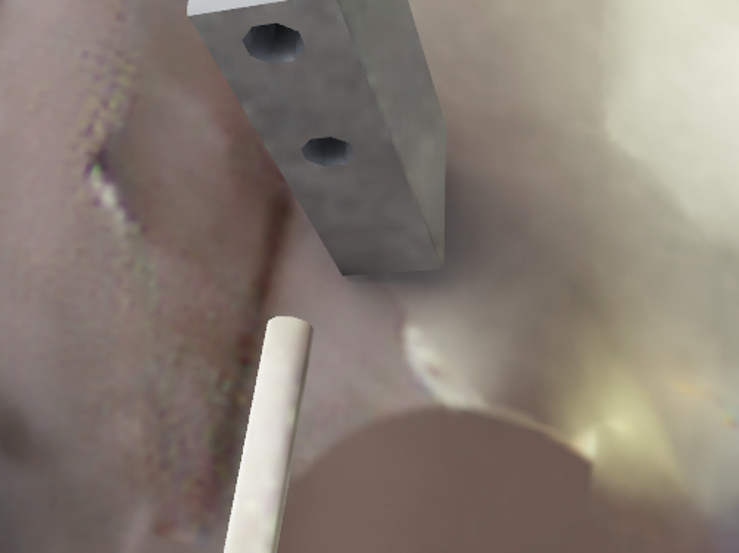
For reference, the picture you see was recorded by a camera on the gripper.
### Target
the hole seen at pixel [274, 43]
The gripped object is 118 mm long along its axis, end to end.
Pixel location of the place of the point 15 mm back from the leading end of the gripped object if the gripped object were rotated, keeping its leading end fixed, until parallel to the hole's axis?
[281, 449]

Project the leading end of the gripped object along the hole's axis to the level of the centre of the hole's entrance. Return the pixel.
[310, 88]

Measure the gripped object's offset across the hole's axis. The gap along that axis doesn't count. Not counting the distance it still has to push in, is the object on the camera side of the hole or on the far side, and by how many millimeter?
On the far side, 8.4 mm.

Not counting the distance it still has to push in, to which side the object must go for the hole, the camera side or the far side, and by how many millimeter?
To the camera side, 8.4 mm.

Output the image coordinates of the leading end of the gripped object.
[291, 325]

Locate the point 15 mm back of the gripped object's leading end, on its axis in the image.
[269, 448]

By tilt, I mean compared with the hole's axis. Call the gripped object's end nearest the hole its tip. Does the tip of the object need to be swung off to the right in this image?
No.

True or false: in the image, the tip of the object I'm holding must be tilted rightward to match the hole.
False

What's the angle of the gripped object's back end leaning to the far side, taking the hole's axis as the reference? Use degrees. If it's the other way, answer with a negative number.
1

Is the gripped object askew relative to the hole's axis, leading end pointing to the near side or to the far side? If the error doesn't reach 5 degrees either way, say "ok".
ok
